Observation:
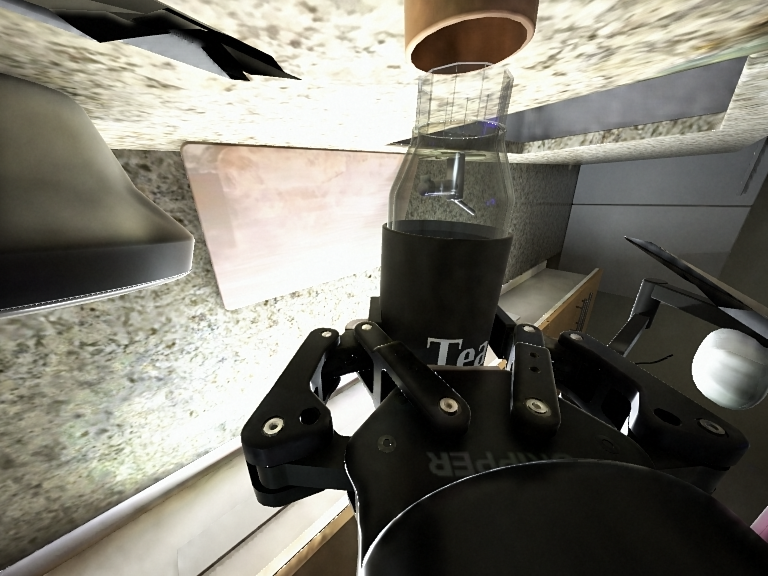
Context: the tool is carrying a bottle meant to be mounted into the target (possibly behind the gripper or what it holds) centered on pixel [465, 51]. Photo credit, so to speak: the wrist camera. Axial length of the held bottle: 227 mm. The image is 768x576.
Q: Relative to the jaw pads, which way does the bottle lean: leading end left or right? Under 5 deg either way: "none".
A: none
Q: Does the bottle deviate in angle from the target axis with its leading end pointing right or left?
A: right
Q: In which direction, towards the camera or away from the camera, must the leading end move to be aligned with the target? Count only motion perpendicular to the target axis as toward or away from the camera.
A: towards
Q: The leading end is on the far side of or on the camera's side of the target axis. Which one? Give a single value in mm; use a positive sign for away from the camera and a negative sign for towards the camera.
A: 13.2
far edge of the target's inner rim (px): (464, 72)
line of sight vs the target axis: 70 deg
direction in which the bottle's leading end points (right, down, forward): [0.04, -0.93, -0.38]
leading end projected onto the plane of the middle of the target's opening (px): (464, 65)
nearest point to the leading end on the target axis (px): (464, 71)
